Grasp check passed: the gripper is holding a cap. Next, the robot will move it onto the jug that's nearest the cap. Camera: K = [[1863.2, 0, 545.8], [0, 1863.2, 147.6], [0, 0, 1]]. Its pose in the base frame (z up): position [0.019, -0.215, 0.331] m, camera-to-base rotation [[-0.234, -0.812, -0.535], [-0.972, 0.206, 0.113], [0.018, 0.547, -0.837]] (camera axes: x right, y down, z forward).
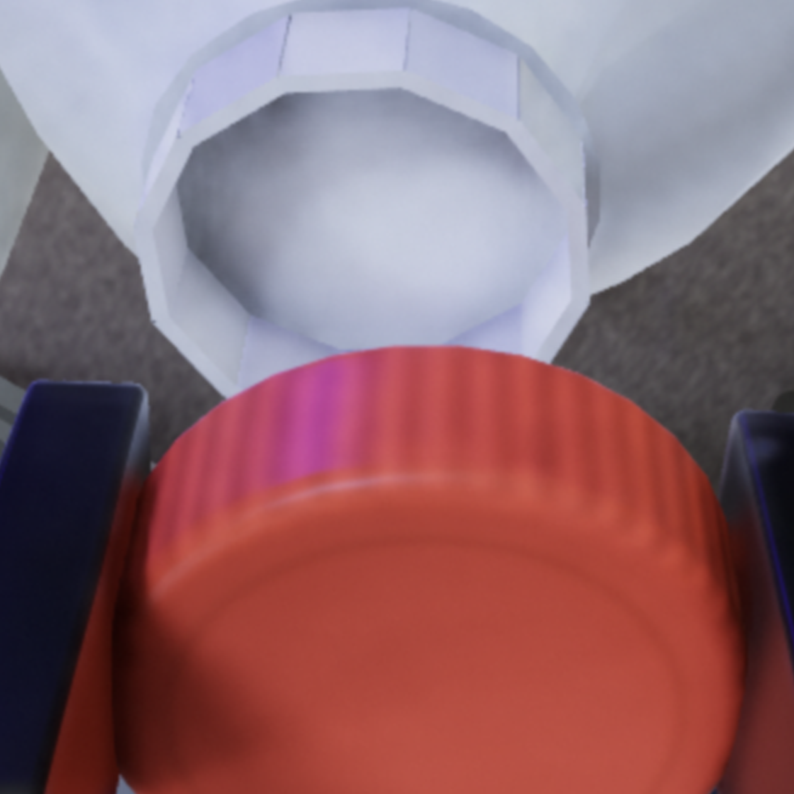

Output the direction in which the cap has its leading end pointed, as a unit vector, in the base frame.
[0.00, 0.02, -1.00]

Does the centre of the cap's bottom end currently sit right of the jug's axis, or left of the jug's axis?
right

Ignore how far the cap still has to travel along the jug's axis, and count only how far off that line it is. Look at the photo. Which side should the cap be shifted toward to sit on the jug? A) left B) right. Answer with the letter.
A

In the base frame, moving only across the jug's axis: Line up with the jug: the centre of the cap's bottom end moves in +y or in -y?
+y

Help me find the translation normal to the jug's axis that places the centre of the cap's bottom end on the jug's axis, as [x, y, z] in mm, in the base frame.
[8.5, 3.6, 0.0]

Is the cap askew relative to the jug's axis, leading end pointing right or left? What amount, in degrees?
1 degree left

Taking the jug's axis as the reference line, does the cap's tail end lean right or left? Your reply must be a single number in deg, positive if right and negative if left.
+1

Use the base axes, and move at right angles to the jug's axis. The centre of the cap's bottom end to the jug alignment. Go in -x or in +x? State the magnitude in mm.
8.5 mm +x

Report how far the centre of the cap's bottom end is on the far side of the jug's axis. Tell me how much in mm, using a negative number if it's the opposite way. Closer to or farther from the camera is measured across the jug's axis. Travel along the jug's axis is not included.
+6.8

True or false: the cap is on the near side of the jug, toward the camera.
False

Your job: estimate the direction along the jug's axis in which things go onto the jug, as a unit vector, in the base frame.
[0.00, 0.00, -1.00]

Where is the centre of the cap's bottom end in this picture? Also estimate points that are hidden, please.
(429,567)

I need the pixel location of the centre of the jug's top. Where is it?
(363,264)

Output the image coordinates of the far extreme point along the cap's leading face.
(411,765)

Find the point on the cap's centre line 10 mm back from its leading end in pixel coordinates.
(426,686)

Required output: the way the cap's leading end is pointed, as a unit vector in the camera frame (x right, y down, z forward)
[-0.03, -0.55, 0.84]

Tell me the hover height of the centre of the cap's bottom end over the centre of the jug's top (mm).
23.6

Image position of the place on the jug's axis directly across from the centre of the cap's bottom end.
(339,486)

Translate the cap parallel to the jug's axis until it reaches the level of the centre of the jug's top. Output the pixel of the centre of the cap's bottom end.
(440,341)

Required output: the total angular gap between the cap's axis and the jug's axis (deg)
1
